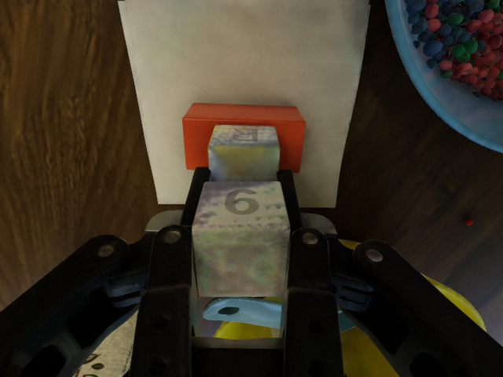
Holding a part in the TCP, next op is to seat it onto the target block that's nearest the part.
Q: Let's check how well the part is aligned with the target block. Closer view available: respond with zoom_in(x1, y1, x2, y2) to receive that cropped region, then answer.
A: zoom_in(150, 100, 350, 300)
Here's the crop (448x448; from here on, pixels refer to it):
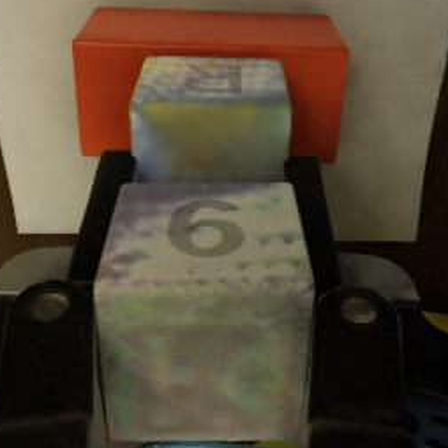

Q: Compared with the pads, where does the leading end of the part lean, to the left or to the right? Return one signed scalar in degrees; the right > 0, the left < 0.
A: 0

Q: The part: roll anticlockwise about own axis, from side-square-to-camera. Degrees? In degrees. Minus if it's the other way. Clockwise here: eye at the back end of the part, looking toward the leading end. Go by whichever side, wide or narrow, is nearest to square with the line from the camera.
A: +1

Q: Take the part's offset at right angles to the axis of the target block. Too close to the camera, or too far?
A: Too far.

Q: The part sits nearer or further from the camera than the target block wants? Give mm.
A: Further, 9.4 mm.

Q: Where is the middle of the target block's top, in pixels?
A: [209, 178]

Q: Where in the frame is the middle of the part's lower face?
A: [207, 252]

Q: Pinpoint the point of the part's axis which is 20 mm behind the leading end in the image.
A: [205, 323]

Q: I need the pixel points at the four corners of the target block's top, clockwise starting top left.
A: [127, 103], [293, 107], [282, 244], [134, 241]

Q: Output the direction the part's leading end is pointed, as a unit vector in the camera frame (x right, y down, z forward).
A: [-0.01, -0.48, 0.88]

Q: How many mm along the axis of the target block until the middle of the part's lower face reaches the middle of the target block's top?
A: 11.5 mm

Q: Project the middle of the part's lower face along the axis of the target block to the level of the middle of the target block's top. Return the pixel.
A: [208, 220]

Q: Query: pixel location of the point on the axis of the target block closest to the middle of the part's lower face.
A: [208, 208]

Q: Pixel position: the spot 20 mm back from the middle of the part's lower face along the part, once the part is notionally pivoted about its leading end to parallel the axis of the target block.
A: [204, 324]
